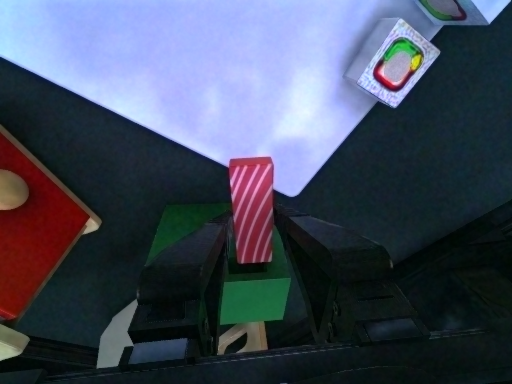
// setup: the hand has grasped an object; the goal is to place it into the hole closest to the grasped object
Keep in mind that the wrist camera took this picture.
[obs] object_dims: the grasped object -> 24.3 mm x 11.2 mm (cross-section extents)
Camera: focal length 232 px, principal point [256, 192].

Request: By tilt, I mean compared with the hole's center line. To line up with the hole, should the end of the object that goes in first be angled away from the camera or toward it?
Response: away
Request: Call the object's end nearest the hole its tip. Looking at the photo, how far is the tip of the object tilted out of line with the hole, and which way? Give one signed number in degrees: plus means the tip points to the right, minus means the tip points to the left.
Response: 4°
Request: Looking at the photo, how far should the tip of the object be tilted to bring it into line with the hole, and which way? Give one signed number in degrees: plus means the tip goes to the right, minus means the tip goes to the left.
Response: -4°
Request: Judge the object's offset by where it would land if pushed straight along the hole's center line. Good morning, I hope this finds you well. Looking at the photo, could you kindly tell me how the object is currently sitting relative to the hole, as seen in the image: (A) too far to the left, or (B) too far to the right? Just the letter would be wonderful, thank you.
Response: B
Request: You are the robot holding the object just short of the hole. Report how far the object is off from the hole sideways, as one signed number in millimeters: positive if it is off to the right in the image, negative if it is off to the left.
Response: +5.0 mm
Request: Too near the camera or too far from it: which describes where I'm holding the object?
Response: Too far from it.
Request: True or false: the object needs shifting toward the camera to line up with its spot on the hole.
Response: True
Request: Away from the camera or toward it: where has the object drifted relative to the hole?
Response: Away from it
